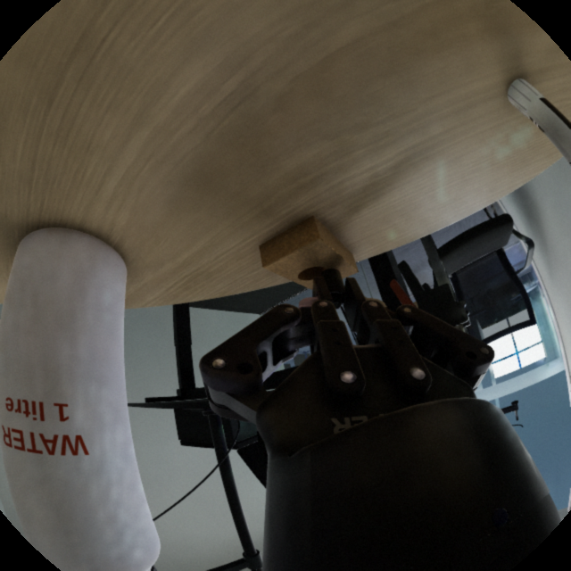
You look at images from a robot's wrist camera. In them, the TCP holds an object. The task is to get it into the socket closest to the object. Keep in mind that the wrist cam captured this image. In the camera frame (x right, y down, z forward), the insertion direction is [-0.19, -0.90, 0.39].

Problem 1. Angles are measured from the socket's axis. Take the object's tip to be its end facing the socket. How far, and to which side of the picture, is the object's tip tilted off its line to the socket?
7° to the right
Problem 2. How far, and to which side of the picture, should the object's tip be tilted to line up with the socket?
7° to the left
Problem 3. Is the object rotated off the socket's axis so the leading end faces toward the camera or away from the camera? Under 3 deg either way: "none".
Away
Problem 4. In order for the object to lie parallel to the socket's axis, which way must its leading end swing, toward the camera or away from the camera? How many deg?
21 deg toward
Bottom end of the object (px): (330, 275)
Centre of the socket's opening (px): (312, 273)
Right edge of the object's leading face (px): (340, 273)
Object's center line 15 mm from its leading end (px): (332, 290)
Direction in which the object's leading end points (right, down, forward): [0.01, -0.75, 0.66]
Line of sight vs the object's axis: 47 deg
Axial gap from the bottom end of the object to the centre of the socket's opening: 6.2 mm
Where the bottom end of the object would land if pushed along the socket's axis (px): (328, 268)
